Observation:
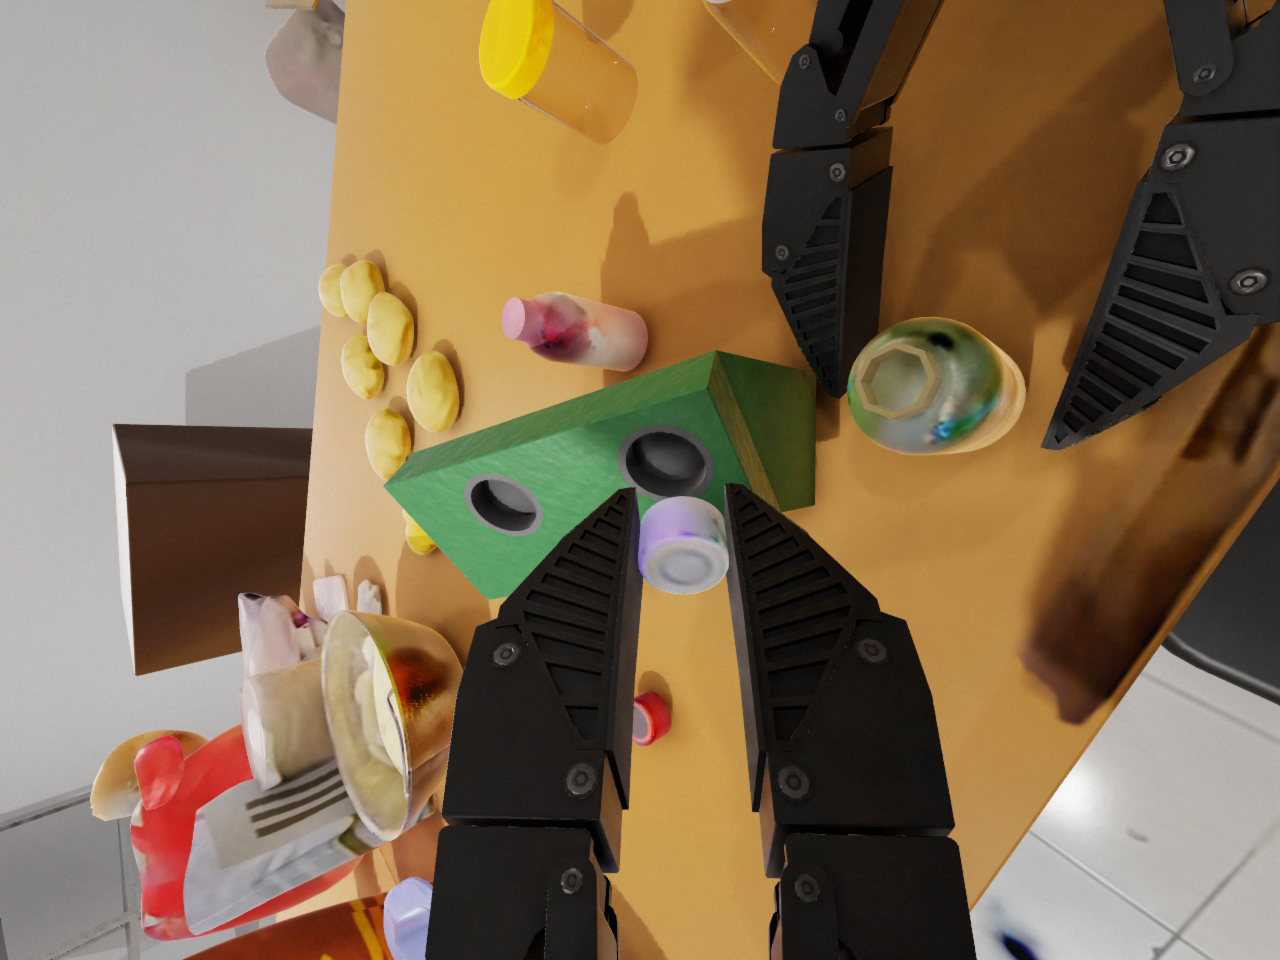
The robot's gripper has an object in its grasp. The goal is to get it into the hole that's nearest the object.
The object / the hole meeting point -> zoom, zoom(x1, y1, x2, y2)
zoom(590, 420, 830, 660)
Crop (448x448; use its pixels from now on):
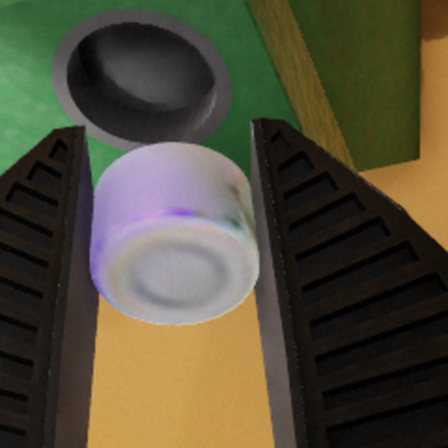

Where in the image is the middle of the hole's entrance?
(140, 86)

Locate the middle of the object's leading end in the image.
(172, 197)

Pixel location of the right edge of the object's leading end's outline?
(249, 208)

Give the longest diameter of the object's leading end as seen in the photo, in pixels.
157 px

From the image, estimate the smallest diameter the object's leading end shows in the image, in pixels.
114 px

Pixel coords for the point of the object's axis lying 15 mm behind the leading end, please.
(174, 273)

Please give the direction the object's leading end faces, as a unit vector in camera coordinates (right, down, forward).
[0.05, -0.62, 0.78]

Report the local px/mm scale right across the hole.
5.9

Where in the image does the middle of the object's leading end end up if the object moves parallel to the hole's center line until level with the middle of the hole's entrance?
(195, 90)

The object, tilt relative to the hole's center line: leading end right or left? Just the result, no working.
Left

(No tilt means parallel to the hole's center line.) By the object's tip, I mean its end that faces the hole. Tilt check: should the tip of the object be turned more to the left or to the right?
right

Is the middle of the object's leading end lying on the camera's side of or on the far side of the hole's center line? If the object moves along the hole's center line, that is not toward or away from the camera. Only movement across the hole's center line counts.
Camera's side

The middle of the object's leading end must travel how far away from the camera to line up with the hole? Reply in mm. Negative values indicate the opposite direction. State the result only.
2

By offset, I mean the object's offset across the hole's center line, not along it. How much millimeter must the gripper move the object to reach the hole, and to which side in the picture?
9 mm to the left

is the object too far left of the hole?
no

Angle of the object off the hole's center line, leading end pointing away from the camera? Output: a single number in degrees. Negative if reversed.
3
